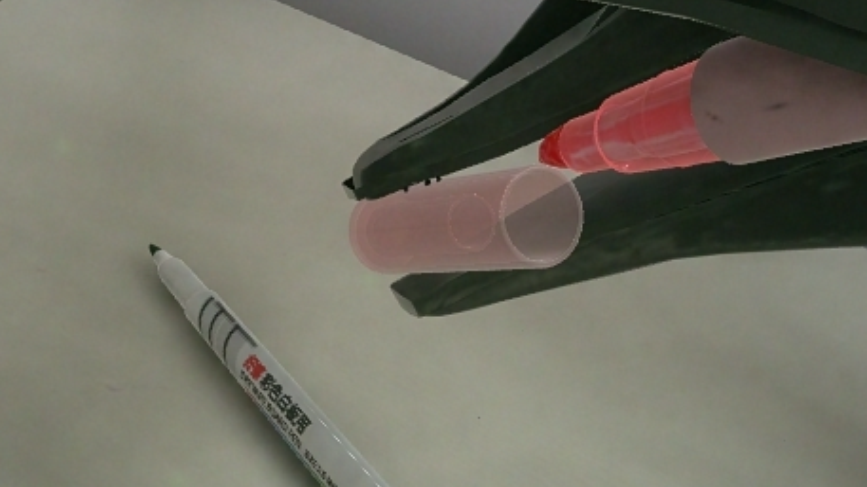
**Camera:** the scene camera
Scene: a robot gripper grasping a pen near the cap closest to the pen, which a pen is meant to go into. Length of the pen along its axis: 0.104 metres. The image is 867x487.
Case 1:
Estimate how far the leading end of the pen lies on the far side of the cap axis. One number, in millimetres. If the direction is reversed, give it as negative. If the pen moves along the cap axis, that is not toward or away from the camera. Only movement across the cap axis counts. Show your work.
Leading end at (541, 154), cap at (542, 216)
Gap along the axis ≈ 4.9 mm
Pushed straight in, it lands at (516, 158)
Its miss has a component of 18.4 px towards the camera
Scale that way ≈ 6.87 px/mm
Offset = 18.4 / 6.87 = 2.7 mm
So: -2.7

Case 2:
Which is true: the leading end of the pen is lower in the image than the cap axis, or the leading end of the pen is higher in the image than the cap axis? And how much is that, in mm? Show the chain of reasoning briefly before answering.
Leading end at (541, 154), cap at (542, 216)
Gap along the axis ≈ 4.9 mm
Pushed straight in, it lands at (516, 158)
Its miss has a component of 60.4 px up in the image
Scale that way ≈ 8.37 px/mm
Offset = 60.4 / 8.37 = 7.2 mm
So: Higher, 7.2 mm

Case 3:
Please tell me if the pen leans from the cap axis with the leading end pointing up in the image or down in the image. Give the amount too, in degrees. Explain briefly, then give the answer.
Leading end at (541, 154)
30 mm back along its center line: (763, 91)
If it were straight, that would be at (746, 115)
The difference has a component of 22.1 px up in the image
At about 11.41 px/mm, that's 22.1 / 11.41 = 1.9 mm
Its rear end leans asin(1.9 / 30) = 4° that way, so its leading end points down in the image
So: Down, 4°

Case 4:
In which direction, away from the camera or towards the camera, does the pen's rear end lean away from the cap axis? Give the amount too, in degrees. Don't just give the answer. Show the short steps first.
Leading end at (541, 154)
30 mm back along its center line: (763, 91)
If it were straight, that would be at (746, 115)
The difference has a component of 21.3 px away from the camera
At about 8.21 px/mm, that's 21.3 / 8.21 = 2.6 mm
Its rear end leans asin(2.6 / 30) = 5° that way, so its leading end points towards the camera
So: Away, 5°
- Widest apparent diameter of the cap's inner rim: 89 px
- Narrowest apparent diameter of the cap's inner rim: 73 px
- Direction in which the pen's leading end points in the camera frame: [-0.50, 0.04, 0.87]
